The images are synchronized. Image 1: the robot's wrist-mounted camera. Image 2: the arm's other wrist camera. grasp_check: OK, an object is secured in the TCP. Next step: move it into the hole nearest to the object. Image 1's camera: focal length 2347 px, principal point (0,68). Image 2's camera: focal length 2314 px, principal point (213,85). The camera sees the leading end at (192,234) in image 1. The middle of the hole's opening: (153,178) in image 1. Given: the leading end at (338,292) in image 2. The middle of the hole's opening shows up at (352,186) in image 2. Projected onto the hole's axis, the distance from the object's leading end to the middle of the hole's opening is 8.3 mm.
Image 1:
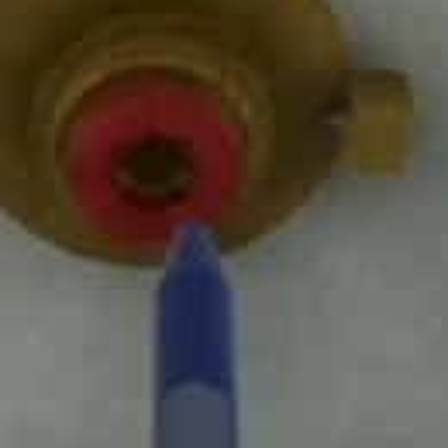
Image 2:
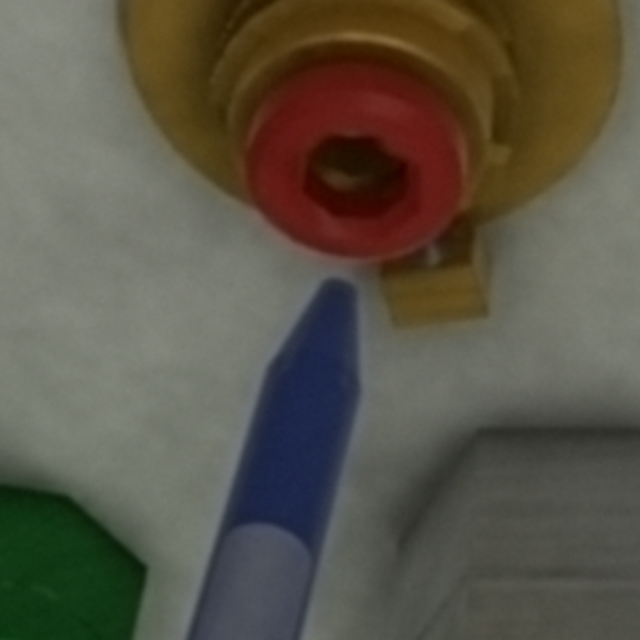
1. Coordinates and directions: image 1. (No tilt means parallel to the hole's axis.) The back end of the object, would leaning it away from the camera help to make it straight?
No

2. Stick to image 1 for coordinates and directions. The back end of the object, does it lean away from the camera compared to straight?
Yes

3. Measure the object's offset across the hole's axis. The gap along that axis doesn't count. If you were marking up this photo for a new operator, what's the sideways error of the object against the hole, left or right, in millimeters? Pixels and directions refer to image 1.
Right, 3.7 mm

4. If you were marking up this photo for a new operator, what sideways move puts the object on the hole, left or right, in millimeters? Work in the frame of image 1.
Left, 3.7 mm

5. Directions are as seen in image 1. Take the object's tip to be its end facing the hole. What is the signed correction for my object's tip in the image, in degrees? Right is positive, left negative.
-2°

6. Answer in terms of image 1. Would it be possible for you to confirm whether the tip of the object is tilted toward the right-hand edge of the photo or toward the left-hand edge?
It is tilted toward the right-hand edge.
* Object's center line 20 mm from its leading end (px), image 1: (194,357)
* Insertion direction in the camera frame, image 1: [0.04, -0.44, 0.90]
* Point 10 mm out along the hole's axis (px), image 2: (341,267)
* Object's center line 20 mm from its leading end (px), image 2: (288,474)
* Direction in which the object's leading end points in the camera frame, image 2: [0.22, -0.60, 0.77]
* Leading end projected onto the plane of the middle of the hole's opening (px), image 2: (348,225)
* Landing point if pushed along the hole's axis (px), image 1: (189,194)
